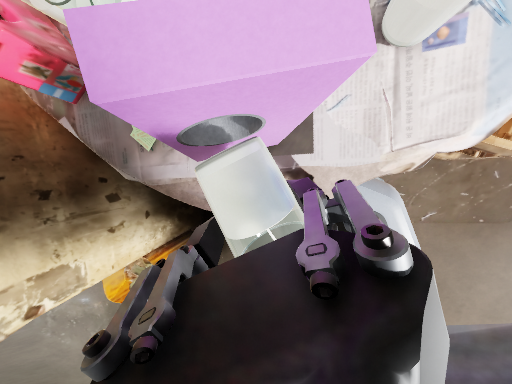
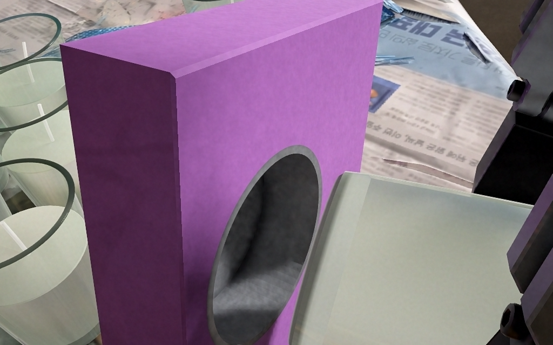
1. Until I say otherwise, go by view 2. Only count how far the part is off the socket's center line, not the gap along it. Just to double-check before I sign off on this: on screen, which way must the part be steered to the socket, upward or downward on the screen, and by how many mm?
Downward, 2.1 mm
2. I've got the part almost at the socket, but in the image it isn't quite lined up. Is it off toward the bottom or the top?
top
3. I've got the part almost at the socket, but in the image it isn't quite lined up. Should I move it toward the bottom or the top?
bottom
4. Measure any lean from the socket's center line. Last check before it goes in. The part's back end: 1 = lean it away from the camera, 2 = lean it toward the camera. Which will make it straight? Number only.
2
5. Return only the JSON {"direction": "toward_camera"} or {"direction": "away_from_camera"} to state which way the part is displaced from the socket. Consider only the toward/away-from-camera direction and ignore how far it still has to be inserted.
{"direction": "toward_camera"}
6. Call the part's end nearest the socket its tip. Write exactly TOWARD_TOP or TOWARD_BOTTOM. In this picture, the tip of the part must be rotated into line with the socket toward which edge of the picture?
TOWARD_TOP
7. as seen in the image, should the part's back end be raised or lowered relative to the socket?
it should be lowered.
